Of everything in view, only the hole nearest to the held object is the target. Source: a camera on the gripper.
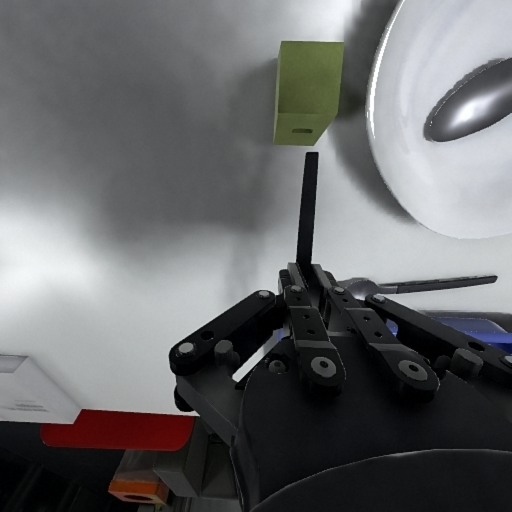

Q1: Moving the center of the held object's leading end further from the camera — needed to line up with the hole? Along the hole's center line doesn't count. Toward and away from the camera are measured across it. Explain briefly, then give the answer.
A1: Leading end at [312, 151], hole at [302, 130]
Gap along the axis ≈ 11.8 mm
Pushed straight in, it lands at [313, 132]
Its miss has a component of 2.0 px further from the camera
Scale that way ≈ 0.56 px/mm
Offset = 2.0 / 0.56 = 3.6 mm
Answer: No
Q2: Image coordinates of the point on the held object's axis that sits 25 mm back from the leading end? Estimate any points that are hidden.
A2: [309, 190]
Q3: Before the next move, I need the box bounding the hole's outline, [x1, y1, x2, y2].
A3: [291, 128, 313, 133]
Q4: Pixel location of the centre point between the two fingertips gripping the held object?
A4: [301, 275]
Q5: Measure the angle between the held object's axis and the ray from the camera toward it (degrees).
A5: 76
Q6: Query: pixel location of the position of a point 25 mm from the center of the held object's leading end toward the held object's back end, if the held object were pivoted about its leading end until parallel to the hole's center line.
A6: [309, 190]
